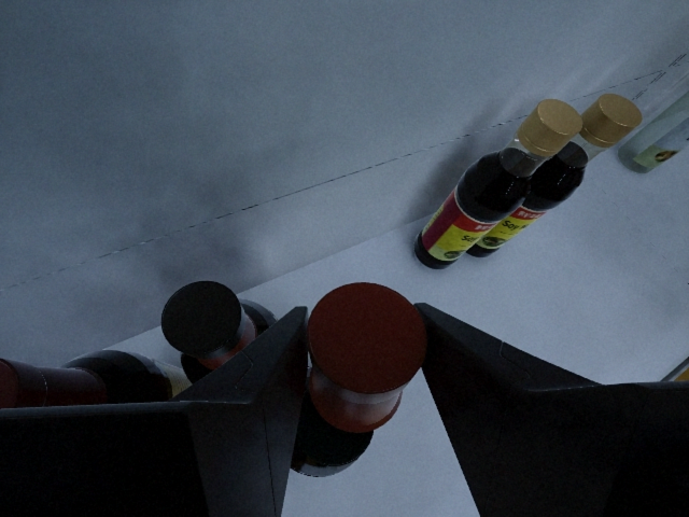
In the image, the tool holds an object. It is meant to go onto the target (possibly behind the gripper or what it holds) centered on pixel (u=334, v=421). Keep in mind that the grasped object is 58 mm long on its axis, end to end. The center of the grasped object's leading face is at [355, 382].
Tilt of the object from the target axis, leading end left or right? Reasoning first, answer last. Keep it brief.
Leading end at [355, 382]
50 mm back along its center line: [367, 342]
If it were straight, that would be at [386, 369]
The difference has a component of 17.9 px left
At about 3.45 px/mm, that's 17.9 / 3.45 = 5.2 mm
Its back end leans asin(5.2 / 50) = 6° that way, so its leading end points right
Answer: right
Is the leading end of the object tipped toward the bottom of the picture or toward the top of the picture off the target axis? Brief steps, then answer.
Leading end at [355, 382]
50 mm back along its center line: [367, 342]
If it were straight, that would be at [386, 369]
The difference has a component of 26.7 px toward the top of the picture
At about 3.65 px/mm, that's 26.7 / 3.65 = 7.3 mm
Its back end leans asin(7.3 / 50) = 8° that way, so its leading end points toward the bottom of the picture
Answer: down
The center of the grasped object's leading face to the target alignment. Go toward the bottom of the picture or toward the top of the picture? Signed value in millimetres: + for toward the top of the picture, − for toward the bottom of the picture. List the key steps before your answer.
Leading end at [355, 382], target at [334, 421]
Gap along the axis ≈ 5.4 mm
Pushed straight on, it lands at [353, 383]
Its miss has a component of 38.2 px toward the top of the picture
Scale that way ≈ 2.6 px/mm
Offset = 38.2 / 2.6 = 14.7 mm
Answer: -14.7
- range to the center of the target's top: 14.9 cm
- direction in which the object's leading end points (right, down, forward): [-0.04, 0.55, 0.84]
